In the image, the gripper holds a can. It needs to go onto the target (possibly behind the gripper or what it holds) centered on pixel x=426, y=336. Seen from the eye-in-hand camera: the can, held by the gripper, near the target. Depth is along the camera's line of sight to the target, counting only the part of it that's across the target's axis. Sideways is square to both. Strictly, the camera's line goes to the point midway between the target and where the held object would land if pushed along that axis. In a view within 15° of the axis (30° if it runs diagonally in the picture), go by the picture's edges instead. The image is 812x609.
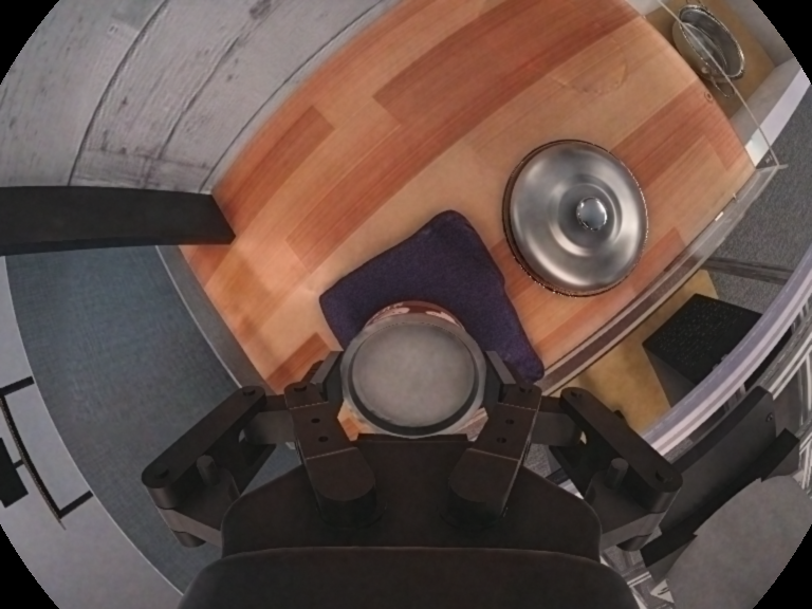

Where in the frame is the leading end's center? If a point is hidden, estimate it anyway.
(413, 356)
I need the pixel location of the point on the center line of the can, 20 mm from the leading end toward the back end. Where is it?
(413, 373)
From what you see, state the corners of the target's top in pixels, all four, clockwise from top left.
(309, 290), (462, 202), (548, 382), (396, 441)
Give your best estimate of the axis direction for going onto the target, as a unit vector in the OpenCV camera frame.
[0.22, -0.19, 0.96]
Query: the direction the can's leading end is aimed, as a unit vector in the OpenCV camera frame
[0.03, -0.27, 0.96]
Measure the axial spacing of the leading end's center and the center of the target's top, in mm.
10
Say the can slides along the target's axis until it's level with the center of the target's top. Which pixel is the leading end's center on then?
(417, 350)
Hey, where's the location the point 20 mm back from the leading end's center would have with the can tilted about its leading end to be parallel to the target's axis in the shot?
(405, 370)
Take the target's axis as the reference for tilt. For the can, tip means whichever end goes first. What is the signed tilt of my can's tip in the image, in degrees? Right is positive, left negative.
-12°
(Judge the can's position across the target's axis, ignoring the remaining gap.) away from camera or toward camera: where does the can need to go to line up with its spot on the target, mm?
toward camera, 10 mm
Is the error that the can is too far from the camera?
Yes
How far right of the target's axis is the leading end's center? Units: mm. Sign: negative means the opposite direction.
-1
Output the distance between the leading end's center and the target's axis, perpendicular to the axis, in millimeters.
10
